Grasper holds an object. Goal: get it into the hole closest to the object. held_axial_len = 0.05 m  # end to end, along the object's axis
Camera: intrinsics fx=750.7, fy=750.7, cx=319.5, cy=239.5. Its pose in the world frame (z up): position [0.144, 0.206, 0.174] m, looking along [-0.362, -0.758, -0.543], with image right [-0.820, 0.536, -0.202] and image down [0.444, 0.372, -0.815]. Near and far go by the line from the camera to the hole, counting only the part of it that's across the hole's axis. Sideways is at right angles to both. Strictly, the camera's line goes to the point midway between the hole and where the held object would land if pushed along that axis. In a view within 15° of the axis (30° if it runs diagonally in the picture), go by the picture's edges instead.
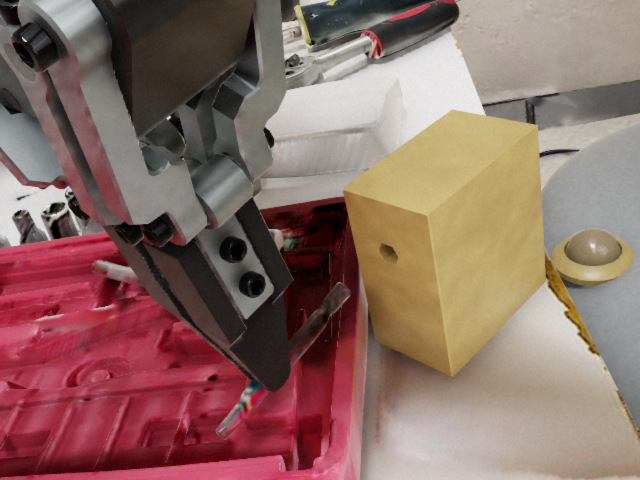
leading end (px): (345, 287)
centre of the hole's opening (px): (388, 253)
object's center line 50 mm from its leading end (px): (218, 434)
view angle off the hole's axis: 55 deg
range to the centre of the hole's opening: 21.1 cm
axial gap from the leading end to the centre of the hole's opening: 18.0 mm
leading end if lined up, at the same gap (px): (345, 289)
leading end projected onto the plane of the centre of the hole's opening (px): (388, 252)
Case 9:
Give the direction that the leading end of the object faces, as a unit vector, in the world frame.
[-0.95, -0.19, 0.24]
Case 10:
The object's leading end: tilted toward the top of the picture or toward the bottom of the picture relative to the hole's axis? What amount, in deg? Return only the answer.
up, 9 deg
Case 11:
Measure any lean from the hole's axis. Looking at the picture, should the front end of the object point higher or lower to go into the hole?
lower
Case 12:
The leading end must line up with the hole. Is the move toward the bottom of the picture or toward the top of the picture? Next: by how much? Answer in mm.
down, 0.4 mm
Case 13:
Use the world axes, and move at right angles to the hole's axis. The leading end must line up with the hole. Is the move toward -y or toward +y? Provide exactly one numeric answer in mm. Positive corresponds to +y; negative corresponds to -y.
0.0
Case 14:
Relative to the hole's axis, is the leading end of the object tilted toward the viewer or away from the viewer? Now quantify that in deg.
toward, 11 deg
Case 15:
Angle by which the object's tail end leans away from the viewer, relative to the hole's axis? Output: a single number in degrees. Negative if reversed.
+11
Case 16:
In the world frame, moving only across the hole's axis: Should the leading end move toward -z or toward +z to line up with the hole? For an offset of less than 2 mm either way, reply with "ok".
ok
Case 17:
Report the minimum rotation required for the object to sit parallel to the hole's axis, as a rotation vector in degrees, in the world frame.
[3, -14, 1]
